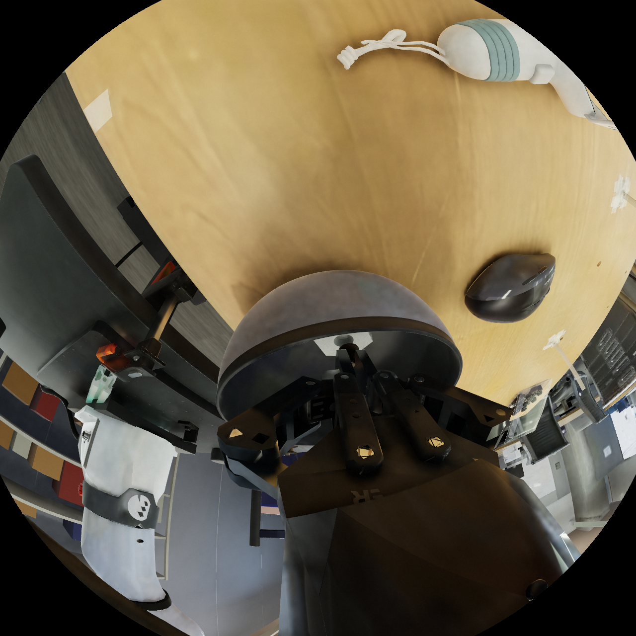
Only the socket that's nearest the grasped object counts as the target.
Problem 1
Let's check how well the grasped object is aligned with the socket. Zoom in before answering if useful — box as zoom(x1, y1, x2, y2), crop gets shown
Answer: zoom(290, 280, 390, 380)
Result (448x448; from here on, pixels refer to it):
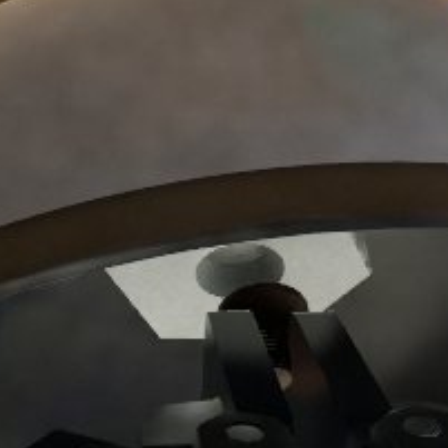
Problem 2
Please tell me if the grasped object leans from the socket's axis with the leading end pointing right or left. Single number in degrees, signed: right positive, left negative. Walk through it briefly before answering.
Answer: Leading end at [261, 311]
10 mm back along its center line: [268, 360]
If it were straight, that would be at [268, 363]
The difference has a component of 0.9 px right
At about 6.38 px/mm, that's 0.9 / 6.38 = 0.1 mm
Its tail end leans asin(0.1 / 10) = 1° that way, so its leading end points left
So: -1
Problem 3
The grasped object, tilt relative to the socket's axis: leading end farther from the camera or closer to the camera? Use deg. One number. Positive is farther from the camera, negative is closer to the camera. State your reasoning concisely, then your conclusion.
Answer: Leading end at [261, 311]
10 mm back along its center line: [268, 360]
If it were straight, that would be at [268, 363]
The difference has a component of 2.3 px closer to the camera
At about 3.47 px/mm, that's 2.3 / 3.47 = 0.7 mm
Its tail end leans asin(0.7 / 10) = 4° that way, so its leading end points farther from the camera
So: 4
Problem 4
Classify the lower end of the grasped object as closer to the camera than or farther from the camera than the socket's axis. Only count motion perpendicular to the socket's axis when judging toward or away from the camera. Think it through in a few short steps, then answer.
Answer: Leading end at [261, 311], socket at [240, 272]
Gap along the axis ≈ 15.4 mm
Pushed straight in, it lands at [252, 239]
Its miss has a component of 30.7 px closer to the camera
Scale that way ≈ 3.59 px/mm
Offset = 30.7 / 3.59 = 8.6 mm
So: closer
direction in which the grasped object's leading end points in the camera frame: [-0.02, -0.67, 0.74]
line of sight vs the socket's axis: 52°
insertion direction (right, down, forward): [-0.02, -0.72, 0.69]
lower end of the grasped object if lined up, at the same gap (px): [247, 343]
